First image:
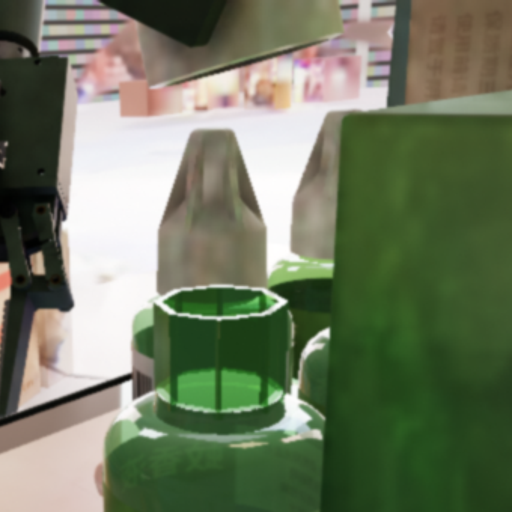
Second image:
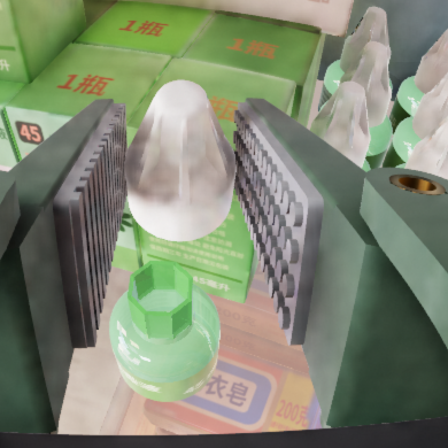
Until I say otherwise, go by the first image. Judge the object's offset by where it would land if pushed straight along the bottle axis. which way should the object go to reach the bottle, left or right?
left

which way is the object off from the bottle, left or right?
right

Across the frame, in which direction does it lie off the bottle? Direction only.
right

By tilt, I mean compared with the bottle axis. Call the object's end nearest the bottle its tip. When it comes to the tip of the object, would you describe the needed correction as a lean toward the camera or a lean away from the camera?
Away

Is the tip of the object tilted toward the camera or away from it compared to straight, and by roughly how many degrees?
Toward the camera, 3°

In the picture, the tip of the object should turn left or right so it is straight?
left

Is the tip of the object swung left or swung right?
It's swung right.

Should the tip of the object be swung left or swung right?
It should be swung left.

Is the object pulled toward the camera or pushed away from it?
pulled
